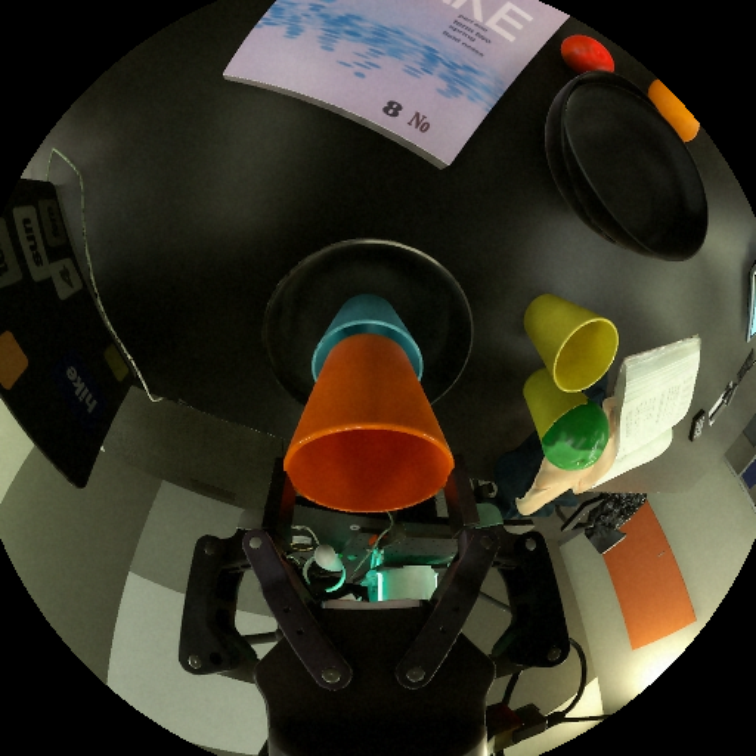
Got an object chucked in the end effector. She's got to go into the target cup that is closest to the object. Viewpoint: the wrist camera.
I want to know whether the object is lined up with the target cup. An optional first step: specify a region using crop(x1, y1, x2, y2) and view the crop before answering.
crop(190, 230, 510, 550)
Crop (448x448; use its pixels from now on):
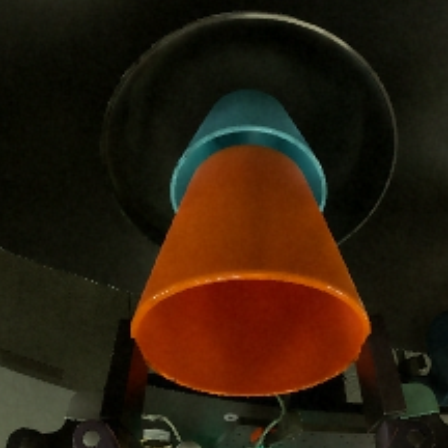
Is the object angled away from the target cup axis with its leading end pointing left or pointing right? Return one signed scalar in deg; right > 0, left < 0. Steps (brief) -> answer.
Leading end at [248, 192]
50 mm back along its center line: [249, 273]
If it were straight, that would be at [249, 268]
The difference has a component of 0.0 px right
At about 2.66 px/mm, that's 0.0 / 2.66 = 0.0 mm
Its tail end leans asin(0.0 / 50) = 0° that way
So: 0
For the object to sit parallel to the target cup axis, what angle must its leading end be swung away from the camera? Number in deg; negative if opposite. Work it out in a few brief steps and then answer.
If it were straight, the object would be seen about 34° from end-on
It's seen about 38° from end-on
Its tail end leans 38 - 34 = 4° away from the camera, so its leading end points toward the camera
So: 4
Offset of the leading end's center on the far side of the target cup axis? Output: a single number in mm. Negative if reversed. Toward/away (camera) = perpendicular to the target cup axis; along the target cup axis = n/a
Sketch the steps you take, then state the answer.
Leading end at [248, 192], target cup at [248, 198]
Gap along the axis ≈ 6.1 mm
Pushed straight in, it lands at [248, 185]
Its miss has a component of 12.8 px toward the camera
Scale that way ≈ 1.69 px/mm
Offset = 12.8 / 1.69 = 7.6 mm
So: -7.6
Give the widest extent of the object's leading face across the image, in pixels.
115 px
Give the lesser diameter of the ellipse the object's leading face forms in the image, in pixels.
91 px
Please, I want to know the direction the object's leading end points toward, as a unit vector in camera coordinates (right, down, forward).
[-0.04, -0.64, 0.77]
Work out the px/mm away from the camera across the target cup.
1.7
